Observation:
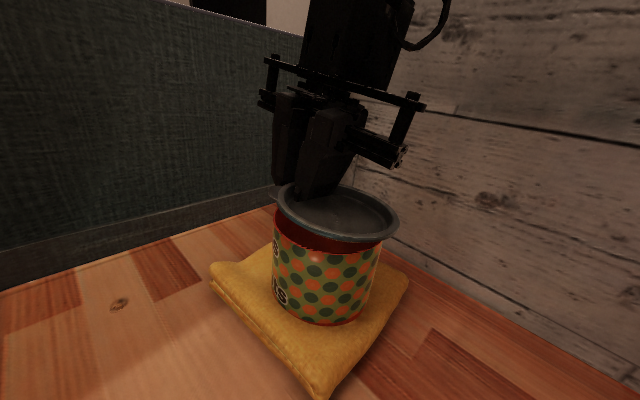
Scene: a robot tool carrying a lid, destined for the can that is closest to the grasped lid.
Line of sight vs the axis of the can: 60 deg
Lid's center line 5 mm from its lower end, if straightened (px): [336, 206]
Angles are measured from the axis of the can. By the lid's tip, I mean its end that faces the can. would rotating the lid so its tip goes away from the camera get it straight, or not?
yes
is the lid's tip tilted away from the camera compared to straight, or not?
no
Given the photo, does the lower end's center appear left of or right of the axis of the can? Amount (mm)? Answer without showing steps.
Right, 3.2 mm
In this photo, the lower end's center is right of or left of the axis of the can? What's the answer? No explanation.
Right
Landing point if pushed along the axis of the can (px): [334, 223]
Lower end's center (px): [335, 214]
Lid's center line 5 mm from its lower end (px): [337, 206]
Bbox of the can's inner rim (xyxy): [275, 195, 383, 252]
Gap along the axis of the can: 5.7 mm
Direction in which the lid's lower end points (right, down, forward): [-0.20, 0.90, 0.40]
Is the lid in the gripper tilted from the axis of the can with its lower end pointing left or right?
Left
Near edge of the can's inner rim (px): [323, 251]
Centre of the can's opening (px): [329, 218]
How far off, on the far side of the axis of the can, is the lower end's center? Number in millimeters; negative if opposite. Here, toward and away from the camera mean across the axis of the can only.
-4.4
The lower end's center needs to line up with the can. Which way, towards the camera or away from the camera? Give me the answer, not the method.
Away
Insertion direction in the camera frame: [-0.10, 0.89, 0.44]
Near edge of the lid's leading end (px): [332, 242]
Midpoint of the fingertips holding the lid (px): [301, 191]
